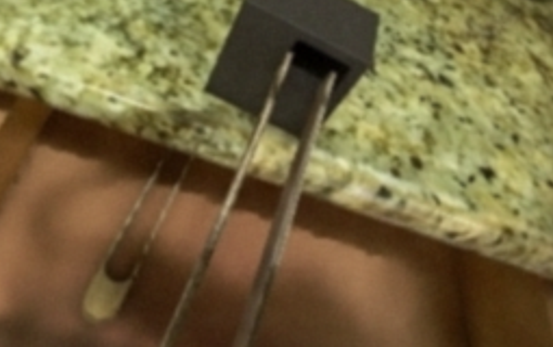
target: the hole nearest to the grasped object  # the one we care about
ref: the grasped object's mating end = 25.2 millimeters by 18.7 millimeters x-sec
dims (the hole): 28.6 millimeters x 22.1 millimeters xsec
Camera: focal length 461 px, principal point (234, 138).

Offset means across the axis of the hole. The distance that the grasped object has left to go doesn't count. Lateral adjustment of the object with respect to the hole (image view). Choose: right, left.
Right
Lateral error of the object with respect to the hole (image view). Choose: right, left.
Left
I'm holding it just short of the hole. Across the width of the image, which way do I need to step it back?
To the right.
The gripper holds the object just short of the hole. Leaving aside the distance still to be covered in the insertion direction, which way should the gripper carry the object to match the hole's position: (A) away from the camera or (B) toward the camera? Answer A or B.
B
